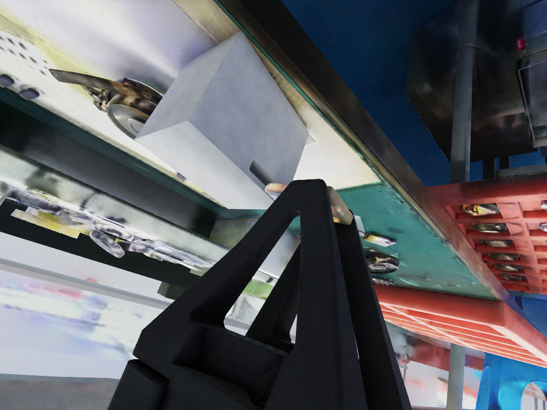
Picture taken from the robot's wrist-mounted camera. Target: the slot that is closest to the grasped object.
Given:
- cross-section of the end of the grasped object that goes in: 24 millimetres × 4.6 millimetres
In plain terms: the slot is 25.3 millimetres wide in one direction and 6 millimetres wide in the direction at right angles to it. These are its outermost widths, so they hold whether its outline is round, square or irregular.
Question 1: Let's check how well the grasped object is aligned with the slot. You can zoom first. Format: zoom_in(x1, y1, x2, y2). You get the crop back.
zoom_in(220, 100, 390, 270)
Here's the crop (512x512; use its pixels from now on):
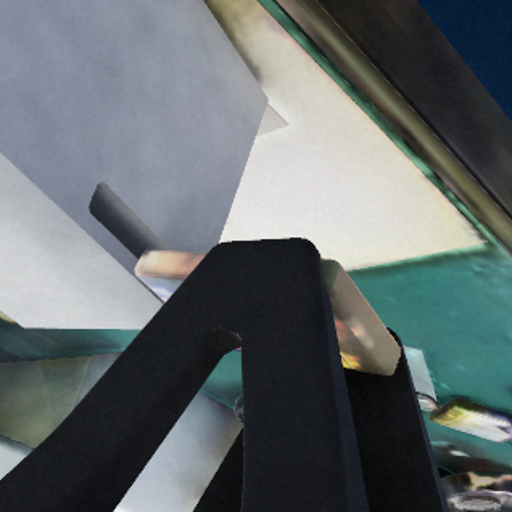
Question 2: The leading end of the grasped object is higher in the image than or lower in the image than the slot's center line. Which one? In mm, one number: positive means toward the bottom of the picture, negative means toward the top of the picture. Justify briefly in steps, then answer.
Leading end at [178, 300], slot at [140, 240]
Gap along the axis ≈ 6.2 mm
Pushed straight in, it lands at [148, 301]
Its miss has a component of 60.8 px toward the bottom of the picture
Scale that way ≈ 6.1 px/mm
Offset = 60.8 / 6.1 = 10.0 mm
So: 10.0
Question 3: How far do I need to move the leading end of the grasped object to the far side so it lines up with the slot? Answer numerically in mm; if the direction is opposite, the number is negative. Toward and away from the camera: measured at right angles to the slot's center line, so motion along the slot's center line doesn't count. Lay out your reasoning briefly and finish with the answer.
Leading end at [178, 300], slot at [140, 240]
Gap along the axis ≈ 6.2 mm
Pushed straight in, it lands at [148, 301]
Its miss has a component of 4.8 px to the far side
Scale that way ≈ 3.95 px/mm
Offset = 4.8 / 3.95 = 1.2 mm
So: -1.2
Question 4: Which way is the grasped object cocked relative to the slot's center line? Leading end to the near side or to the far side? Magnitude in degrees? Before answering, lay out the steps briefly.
If it were straight, the grasped object would be seen about 52° from end-on
It's seen about 49° from end-on
Its rear end leans 52 - 49 = 3° to the near side, so its leading end points to the far side
So: Far side, 3°
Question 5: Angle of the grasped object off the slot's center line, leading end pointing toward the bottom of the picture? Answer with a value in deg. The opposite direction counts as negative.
-5
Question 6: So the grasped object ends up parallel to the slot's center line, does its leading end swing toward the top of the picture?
No
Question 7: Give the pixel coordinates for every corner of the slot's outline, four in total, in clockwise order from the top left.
[100, 178], [187, 267], [176, 296], [86, 209]
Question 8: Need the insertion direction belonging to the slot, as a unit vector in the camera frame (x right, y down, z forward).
[-0.78, 0.00, 0.63]
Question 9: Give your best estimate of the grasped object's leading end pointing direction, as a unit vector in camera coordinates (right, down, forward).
[-0.74, -0.10, 0.67]
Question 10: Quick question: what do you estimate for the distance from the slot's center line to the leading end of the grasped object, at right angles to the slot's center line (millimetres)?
10.0 mm
